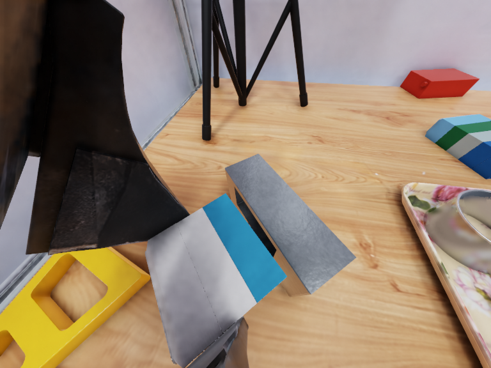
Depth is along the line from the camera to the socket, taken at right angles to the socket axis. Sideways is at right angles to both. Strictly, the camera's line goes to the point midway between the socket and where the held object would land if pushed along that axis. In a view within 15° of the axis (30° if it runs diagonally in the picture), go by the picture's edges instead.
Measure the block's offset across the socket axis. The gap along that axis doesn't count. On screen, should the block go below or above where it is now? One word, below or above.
above
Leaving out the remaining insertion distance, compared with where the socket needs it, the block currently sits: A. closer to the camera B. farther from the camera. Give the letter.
A
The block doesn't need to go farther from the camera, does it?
Yes, it does.
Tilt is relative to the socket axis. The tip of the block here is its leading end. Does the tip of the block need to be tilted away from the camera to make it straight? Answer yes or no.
yes
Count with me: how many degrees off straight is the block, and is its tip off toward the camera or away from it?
3 degrees, toward the camera.
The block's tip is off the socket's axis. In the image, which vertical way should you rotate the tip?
Down
